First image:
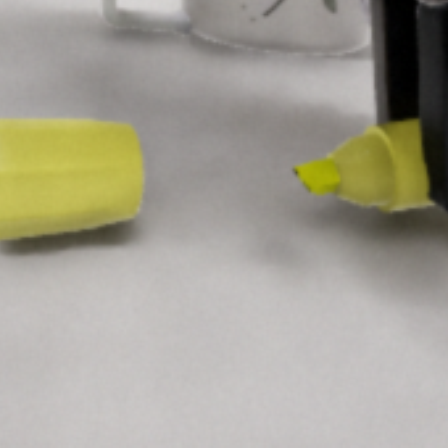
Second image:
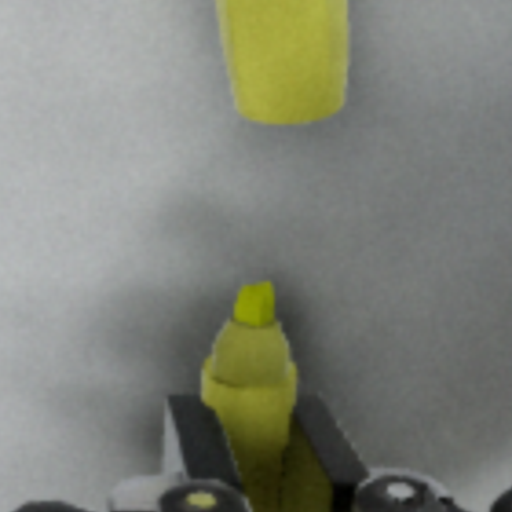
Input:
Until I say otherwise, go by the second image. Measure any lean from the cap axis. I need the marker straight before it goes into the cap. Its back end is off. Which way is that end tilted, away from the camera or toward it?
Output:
Toward the camera.
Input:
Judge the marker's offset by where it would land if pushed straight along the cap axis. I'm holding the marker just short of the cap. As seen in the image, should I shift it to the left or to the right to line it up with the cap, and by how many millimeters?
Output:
To the right, 6.6 mm
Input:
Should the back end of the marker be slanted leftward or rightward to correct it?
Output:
It should be slanted rightward.
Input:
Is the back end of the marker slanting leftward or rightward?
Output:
It slants leftward.
